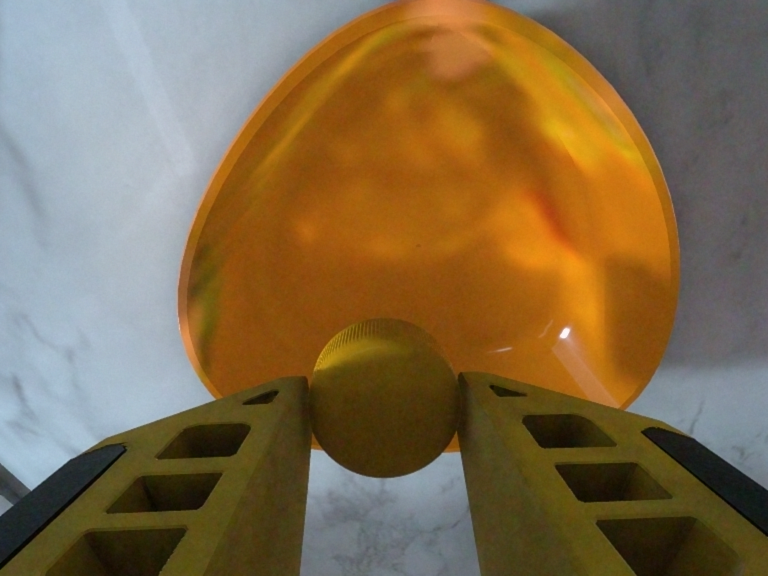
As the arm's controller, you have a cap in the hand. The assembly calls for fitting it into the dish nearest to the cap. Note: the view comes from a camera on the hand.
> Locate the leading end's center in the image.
(383, 386)

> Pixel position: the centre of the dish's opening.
(438, 317)

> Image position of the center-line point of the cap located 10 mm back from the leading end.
(384, 406)

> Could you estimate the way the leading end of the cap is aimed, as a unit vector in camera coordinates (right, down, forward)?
[-0.02, -0.19, 0.98]

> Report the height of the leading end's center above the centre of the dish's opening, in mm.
7.8

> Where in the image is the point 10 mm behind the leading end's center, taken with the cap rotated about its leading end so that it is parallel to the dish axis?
(384, 424)

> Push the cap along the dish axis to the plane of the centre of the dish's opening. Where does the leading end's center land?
(383, 360)

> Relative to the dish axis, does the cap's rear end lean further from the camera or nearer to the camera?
Nearer

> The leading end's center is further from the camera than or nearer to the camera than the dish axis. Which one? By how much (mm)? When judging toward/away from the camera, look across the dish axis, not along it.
10.9 mm further
